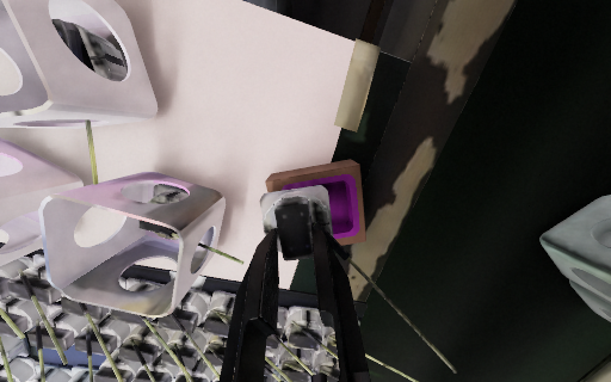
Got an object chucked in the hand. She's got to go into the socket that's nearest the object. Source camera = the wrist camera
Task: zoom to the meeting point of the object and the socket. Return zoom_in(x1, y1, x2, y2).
zoom_in(220, 80, 430, 290)
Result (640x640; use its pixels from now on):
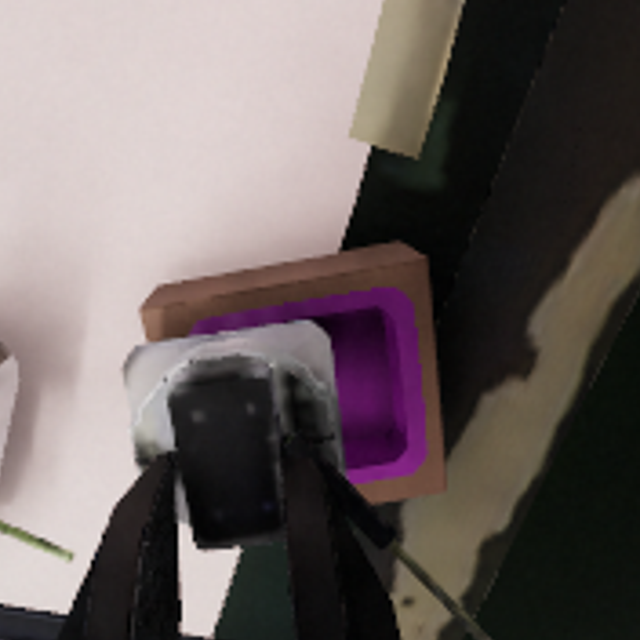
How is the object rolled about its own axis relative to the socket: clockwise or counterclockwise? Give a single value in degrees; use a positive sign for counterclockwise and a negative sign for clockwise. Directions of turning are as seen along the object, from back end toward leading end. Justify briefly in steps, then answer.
Across its leading end, its midline runs from (138, 436) to (338, 408)
Matched to the socket, that would run from (138, 439) to (338, 405)
So it's rolled about 2° clockwise
Final answer: -2
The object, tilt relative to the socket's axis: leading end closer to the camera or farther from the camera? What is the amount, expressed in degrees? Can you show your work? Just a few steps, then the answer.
If it were straight, the object would be seen about 27° from end-on
It's seen about 20° from end-on
Its back end leans 27 - 20 = 7° closer to the camera, so its leading end points farther from the camera
Final answer: farther, 7°
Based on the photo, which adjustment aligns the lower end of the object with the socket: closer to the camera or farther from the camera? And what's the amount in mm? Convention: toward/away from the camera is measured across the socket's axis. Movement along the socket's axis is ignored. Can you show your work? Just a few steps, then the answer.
Leading end at (237, 422), socket at (311, 400)
Gap along the axis ≈ 17.3 mm
Pushed straight in, it lands at (239, 394)
Its miss has a component of 11.8 px closer to the camera
Scale that way ≈ 3.22 px/mm
Offset = 11.8 / 3.22 = 3.7 mm
Final answer: farther, 3.7 mm
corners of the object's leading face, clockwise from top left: (119, 345), (326, 316), (349, 495), (155, 521)
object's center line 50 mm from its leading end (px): (224, 528)
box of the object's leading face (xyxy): [119, 316, 349, 521]
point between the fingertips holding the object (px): (229, 434)
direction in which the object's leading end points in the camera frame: [0.00, -0.20, 0.98]
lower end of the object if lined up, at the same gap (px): (317, 429)
